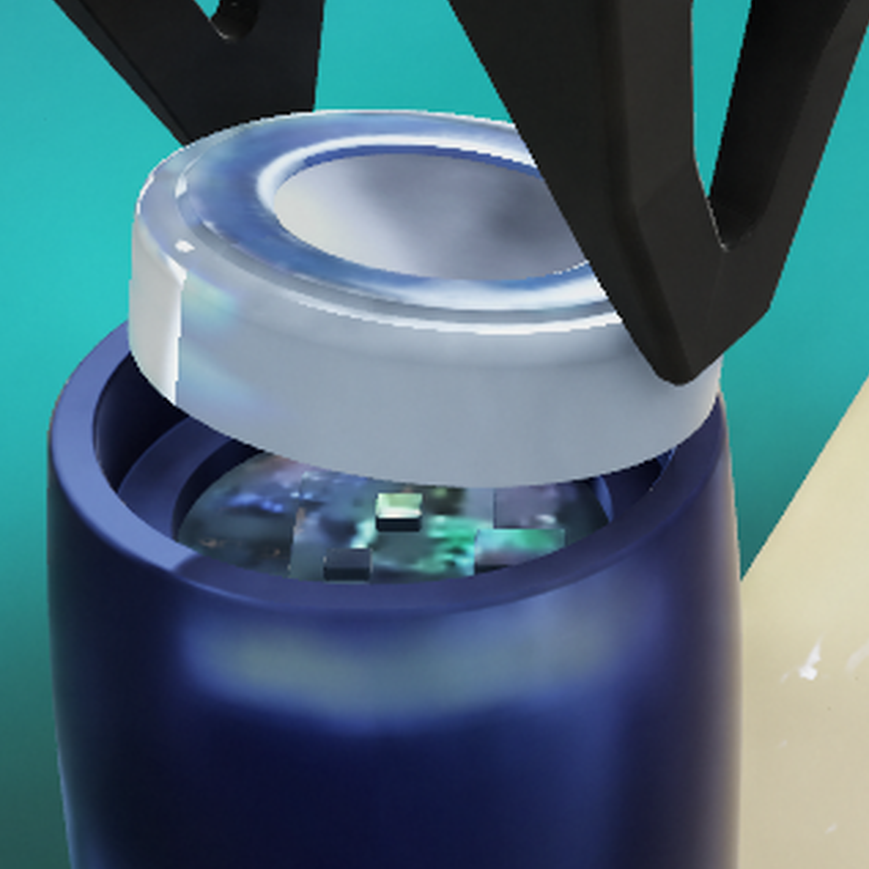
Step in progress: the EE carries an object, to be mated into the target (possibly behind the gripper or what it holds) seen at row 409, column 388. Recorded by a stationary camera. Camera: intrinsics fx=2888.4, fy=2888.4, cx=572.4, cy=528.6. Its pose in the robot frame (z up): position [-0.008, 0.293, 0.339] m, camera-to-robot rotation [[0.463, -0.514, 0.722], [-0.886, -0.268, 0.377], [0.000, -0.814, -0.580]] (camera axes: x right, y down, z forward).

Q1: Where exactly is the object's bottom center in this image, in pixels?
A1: [425, 347]

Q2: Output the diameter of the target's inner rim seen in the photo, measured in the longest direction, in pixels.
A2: 585

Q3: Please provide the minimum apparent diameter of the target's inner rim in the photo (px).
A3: 318

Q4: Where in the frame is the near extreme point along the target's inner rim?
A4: [393, 583]

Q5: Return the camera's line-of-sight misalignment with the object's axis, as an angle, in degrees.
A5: 65

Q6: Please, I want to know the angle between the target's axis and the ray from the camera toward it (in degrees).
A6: 57

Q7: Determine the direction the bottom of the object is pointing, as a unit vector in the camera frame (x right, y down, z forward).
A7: [-0.12, 0.87, 0.47]

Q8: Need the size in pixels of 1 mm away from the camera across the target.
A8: 5.1

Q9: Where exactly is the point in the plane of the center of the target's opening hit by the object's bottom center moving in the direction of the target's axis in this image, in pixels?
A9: [429, 450]

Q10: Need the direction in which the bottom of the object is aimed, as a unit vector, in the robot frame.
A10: [-0.16, 0.05, -0.99]

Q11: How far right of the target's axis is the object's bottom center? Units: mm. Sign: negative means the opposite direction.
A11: 4.1

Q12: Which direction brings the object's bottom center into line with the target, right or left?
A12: Left

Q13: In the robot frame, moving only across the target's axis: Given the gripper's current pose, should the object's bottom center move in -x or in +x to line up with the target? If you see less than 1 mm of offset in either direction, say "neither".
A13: +x

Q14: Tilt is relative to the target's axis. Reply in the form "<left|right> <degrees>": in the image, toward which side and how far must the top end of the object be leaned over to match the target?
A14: left 7

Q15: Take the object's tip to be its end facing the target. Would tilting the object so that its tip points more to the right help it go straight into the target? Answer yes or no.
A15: yes

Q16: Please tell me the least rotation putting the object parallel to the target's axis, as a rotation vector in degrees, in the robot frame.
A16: [-3, -9, 0]

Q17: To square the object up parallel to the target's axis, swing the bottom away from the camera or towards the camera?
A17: Away

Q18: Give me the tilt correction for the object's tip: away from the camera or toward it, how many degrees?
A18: Away from the camera, 7°

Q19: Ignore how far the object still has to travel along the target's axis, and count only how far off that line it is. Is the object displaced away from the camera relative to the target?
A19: No

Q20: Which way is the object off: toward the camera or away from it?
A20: Toward the camera, 8.1 mm.

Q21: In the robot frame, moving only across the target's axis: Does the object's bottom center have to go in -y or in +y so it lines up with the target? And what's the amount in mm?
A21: 7.7 mm +y

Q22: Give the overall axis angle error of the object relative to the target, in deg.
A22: 10
